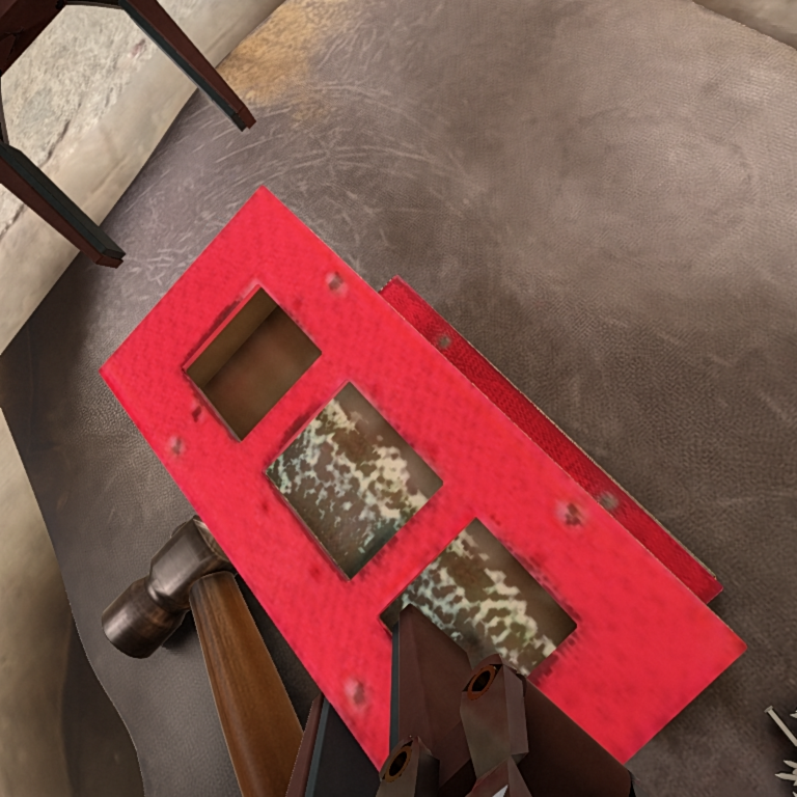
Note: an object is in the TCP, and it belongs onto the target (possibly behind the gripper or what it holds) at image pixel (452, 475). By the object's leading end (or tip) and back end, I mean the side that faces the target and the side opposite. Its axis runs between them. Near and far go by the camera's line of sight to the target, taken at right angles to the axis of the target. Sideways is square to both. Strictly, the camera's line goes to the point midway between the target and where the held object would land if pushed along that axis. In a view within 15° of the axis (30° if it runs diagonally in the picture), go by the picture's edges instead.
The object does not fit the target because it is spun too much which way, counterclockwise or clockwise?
counterclockwise
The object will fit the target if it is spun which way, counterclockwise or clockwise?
clockwise
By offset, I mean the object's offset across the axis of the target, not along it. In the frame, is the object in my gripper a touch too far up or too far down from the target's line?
down
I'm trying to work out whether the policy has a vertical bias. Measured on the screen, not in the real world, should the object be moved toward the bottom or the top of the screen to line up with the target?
Top
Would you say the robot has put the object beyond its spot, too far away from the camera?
No
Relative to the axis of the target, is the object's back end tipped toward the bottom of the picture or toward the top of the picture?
down
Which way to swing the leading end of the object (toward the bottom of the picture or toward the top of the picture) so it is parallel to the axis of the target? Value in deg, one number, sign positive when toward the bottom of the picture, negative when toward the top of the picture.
+4
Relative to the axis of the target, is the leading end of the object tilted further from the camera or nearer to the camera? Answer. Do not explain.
further
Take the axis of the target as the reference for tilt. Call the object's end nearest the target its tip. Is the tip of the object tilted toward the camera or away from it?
away
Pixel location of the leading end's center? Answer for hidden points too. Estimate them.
[400, 490]
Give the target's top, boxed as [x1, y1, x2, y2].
[269, 273, 725, 762]
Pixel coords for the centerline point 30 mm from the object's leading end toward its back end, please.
[361, 480]
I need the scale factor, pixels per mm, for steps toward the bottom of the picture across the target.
2.6
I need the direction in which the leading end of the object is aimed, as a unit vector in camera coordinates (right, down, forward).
[0.36, 0.22, 0.90]
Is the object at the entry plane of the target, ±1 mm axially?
no
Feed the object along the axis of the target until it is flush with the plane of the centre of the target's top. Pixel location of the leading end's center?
[451, 518]
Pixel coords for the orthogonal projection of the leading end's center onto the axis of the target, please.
[402, 440]
